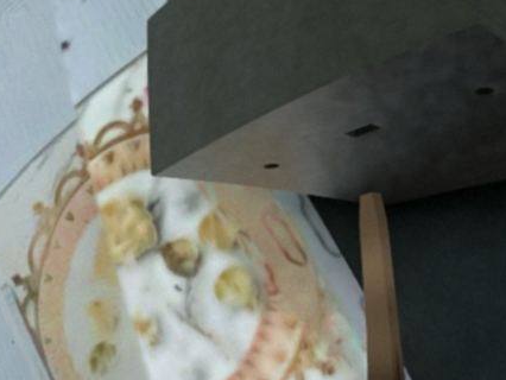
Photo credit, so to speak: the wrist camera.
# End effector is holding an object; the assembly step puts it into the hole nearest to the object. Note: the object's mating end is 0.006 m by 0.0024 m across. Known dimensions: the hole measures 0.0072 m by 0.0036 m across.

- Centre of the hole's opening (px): (362, 130)
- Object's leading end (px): (370, 194)
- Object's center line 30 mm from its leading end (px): (384, 348)
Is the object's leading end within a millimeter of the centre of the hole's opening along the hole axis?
No
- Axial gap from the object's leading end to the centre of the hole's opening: 13.1 mm
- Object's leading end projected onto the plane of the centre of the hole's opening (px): (363, 132)
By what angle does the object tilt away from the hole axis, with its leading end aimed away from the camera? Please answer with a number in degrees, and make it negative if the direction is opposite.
-1.5
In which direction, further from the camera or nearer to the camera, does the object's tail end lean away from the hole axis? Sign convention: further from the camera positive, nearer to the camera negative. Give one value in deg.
1.5
